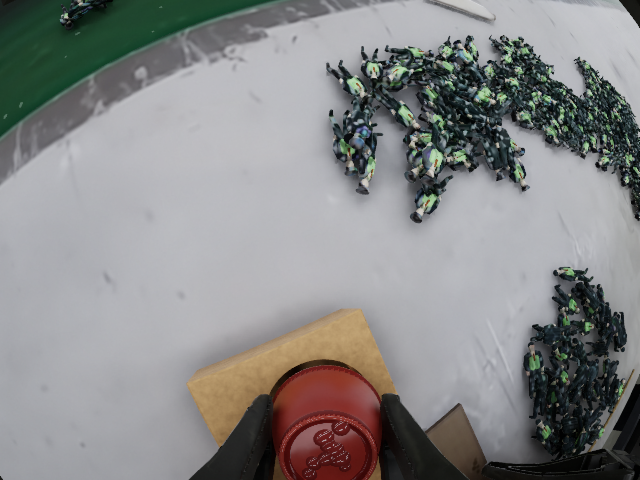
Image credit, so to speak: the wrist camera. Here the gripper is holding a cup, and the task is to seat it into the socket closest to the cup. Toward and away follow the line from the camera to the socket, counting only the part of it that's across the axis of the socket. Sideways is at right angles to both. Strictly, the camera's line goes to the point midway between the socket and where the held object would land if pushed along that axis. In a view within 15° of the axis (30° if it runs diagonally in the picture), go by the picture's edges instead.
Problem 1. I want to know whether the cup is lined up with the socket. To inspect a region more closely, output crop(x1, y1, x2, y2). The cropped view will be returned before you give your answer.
crop(230, 270, 440, 480)
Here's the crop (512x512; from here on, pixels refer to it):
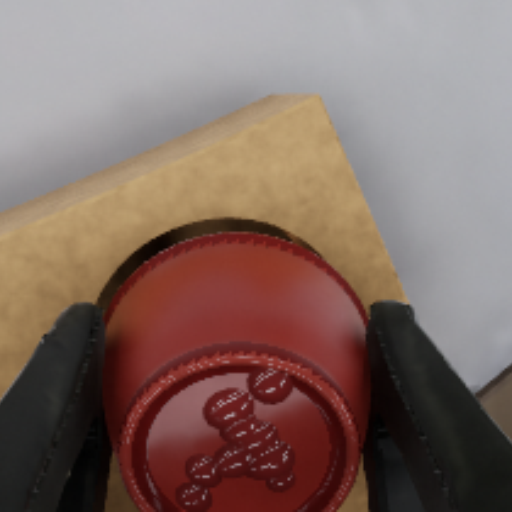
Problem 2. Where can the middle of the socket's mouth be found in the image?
(223,347)
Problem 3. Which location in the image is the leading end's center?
(235,362)
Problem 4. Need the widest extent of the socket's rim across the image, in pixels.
270
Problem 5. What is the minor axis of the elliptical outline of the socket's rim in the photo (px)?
243
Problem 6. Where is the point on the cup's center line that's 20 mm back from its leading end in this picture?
(237,417)
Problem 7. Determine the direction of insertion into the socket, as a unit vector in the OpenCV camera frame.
[-0.22, 0.21, 0.95]
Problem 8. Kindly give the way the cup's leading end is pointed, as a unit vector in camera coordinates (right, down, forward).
[0.01, 0.22, 0.98]
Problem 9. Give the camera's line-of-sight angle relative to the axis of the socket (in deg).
23
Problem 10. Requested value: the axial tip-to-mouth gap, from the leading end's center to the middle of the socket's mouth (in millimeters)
6.4
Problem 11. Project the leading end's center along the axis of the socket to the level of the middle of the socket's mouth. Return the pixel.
(225,349)
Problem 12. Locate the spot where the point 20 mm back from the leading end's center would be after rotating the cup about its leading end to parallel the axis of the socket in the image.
(276,416)
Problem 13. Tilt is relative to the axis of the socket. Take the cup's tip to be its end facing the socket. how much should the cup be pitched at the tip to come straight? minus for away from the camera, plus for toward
+7°
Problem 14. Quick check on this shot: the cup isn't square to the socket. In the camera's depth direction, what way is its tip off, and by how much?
Away from the camera, 7°
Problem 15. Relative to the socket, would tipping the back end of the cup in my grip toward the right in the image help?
Yes
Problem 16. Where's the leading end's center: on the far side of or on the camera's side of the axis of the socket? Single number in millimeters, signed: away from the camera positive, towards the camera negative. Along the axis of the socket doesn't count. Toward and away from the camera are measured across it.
0.3
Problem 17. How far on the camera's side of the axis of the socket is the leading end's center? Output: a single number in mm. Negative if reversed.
-0.3
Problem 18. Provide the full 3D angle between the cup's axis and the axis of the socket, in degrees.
13
